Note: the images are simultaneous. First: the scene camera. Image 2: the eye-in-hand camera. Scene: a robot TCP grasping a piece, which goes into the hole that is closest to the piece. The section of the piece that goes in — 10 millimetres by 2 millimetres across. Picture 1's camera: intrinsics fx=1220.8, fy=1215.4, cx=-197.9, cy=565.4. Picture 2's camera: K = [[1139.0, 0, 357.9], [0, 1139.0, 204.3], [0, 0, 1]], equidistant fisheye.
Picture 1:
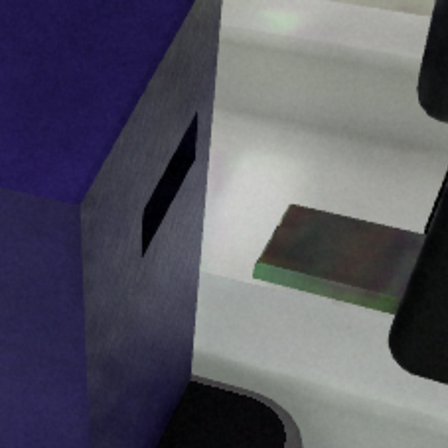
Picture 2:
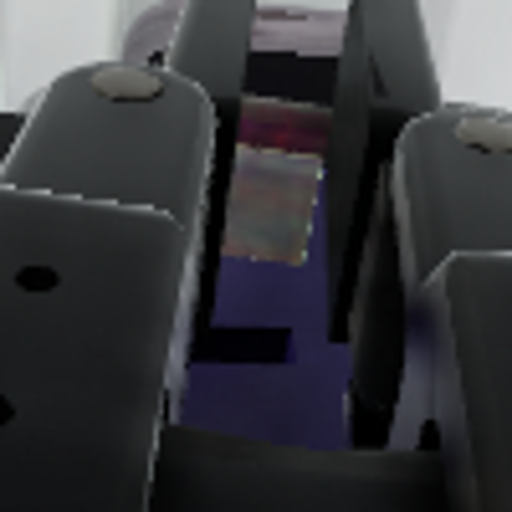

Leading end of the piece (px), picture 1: (270, 239)
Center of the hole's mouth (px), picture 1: (169, 184)
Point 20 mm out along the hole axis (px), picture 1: (365, 227)
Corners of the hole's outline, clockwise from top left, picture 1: (198, 107), (195, 159), (141, 260), (142, 212)
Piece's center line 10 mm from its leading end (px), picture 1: (371, 263)
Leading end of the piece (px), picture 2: (261, 256)
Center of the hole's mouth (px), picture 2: (233, 344)
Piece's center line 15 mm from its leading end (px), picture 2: (280, 146)
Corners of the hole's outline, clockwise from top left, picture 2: (169, 323), (290, 327), (298, 365), (172, 361)
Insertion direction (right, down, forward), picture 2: [-0.17, 0.84, 0.51]
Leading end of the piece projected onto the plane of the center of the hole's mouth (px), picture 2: (249, 334)
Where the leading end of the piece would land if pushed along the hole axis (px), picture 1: (161, 214)
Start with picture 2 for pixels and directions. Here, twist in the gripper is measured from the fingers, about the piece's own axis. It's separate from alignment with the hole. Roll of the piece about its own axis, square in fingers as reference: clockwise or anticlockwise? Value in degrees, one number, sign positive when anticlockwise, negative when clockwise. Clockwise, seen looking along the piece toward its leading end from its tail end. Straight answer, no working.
+1.0
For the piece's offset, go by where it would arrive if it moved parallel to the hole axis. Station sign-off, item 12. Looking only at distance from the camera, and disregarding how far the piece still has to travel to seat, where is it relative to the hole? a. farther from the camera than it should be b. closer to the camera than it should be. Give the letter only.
a
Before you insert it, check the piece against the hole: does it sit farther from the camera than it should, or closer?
Farther
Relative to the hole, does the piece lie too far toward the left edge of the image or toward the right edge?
It lies too far toward the right edge.
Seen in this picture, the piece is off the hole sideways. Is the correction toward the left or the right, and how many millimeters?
Toward the left, 1.8 mm
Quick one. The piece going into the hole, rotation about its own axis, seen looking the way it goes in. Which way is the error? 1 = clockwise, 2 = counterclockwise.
1
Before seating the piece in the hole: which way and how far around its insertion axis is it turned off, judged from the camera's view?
clockwise 7.5°
